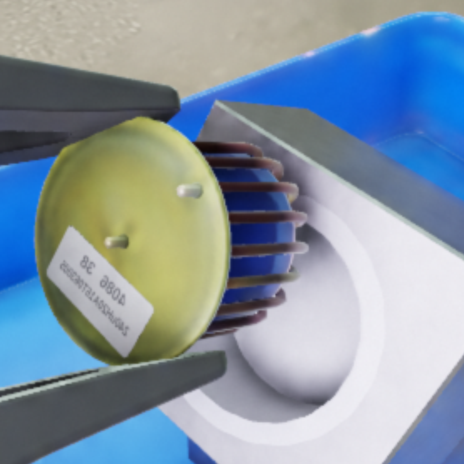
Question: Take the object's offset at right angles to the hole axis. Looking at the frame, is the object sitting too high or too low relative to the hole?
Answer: Too high
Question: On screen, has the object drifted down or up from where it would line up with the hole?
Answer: Up
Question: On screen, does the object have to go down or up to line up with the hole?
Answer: Down
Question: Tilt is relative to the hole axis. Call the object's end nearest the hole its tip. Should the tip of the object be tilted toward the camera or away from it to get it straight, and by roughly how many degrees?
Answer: Away from the camera, 2°
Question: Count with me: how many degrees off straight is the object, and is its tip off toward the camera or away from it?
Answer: 2 degrees, toward the camera.
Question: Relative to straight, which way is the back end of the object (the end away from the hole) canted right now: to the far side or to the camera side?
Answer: Far side
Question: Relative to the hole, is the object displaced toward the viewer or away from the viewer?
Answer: Away from the viewer
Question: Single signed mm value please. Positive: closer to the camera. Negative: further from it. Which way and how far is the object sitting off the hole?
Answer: -1.3
